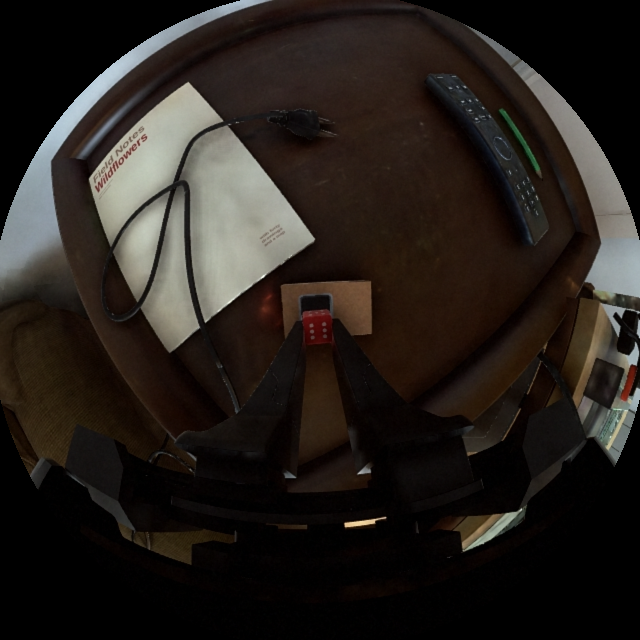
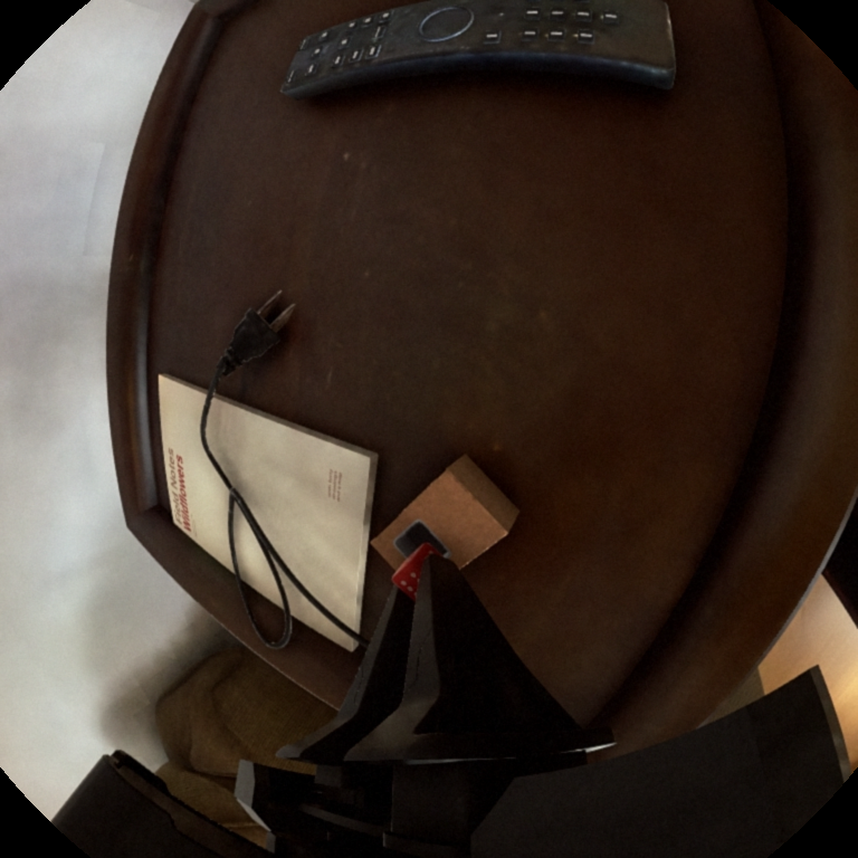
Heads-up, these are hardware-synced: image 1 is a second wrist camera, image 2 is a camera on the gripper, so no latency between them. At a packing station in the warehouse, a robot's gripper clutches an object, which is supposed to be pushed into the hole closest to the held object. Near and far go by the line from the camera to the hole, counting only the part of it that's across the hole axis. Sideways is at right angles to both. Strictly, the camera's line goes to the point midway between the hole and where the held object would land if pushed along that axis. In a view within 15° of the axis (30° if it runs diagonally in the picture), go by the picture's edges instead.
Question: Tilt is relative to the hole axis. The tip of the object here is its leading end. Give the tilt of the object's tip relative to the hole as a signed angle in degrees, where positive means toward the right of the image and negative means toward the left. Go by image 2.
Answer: -5°

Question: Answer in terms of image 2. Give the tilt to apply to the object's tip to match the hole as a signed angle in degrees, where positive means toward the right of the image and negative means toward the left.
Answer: +5°

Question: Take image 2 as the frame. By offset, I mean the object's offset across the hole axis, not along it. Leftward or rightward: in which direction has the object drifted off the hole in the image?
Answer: Rightward

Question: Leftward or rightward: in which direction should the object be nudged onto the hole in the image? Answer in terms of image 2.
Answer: Leftward

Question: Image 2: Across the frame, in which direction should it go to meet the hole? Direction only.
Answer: left

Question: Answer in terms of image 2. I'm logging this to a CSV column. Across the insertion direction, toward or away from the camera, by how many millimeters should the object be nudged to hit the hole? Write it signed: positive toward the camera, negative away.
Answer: 0.9

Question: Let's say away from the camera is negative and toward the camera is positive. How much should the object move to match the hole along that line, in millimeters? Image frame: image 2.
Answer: +0.9 mm

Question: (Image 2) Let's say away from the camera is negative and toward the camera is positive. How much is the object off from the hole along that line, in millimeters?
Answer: -0.9 mm
